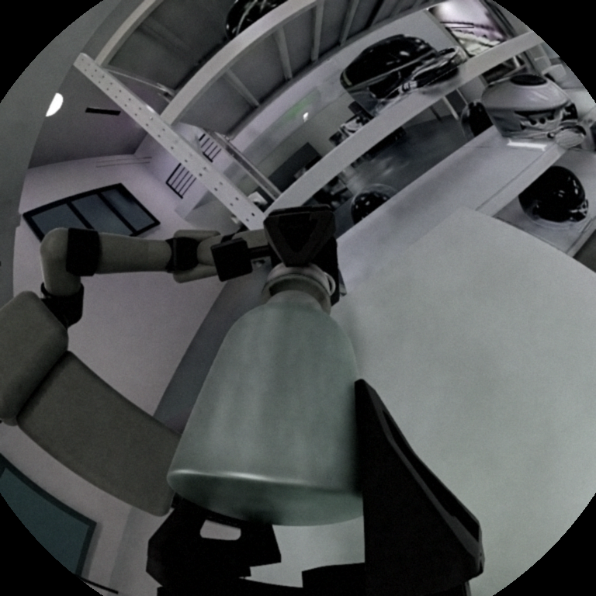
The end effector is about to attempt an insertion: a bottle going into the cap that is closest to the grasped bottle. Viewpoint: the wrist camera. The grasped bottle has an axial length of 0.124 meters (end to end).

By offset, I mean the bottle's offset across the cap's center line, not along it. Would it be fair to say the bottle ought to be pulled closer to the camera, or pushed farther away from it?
pulled
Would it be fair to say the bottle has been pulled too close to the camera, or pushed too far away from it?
pushed
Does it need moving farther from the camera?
No.
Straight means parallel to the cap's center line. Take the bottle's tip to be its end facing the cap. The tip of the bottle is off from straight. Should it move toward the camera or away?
toward
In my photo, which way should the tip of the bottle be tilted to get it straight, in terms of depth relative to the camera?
Toward the camera
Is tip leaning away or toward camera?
away
